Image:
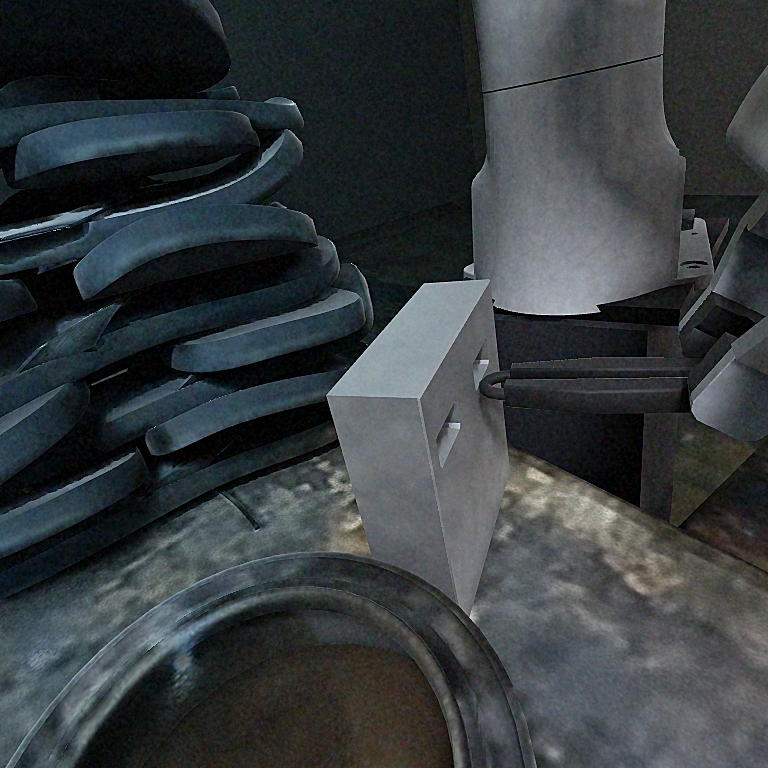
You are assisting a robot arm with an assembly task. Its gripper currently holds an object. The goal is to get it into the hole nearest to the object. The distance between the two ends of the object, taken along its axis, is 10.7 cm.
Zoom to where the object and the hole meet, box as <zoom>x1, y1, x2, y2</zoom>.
<zoom>410, 220, 690, 500</zoom>
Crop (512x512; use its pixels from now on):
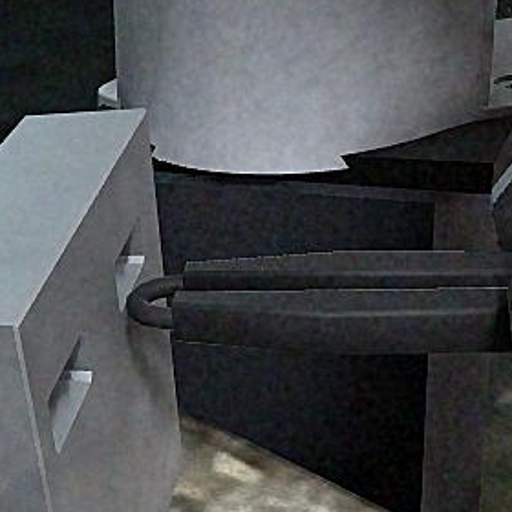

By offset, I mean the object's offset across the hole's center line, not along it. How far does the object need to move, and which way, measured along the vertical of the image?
7.0 mm toward the top

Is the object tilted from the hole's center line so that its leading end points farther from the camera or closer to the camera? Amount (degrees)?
Farther, 1°

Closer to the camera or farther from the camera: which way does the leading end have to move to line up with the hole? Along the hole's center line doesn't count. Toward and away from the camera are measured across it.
Farther

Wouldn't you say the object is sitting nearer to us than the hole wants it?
Yes

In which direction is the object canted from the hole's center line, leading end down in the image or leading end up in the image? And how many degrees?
Down, 1°
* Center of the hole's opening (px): (130, 263)
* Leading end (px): (125, 301)
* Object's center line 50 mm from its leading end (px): (435, 300)
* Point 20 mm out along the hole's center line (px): (240, 263)
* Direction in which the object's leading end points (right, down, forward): [-0.91, 0.00, 0.42]
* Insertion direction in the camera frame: [-0.91, -0.02, 0.41]
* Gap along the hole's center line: 1.1 mm
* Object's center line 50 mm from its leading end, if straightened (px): (435, 306)
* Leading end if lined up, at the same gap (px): (136, 263)
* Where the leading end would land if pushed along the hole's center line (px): (119, 301)
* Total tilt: 1°
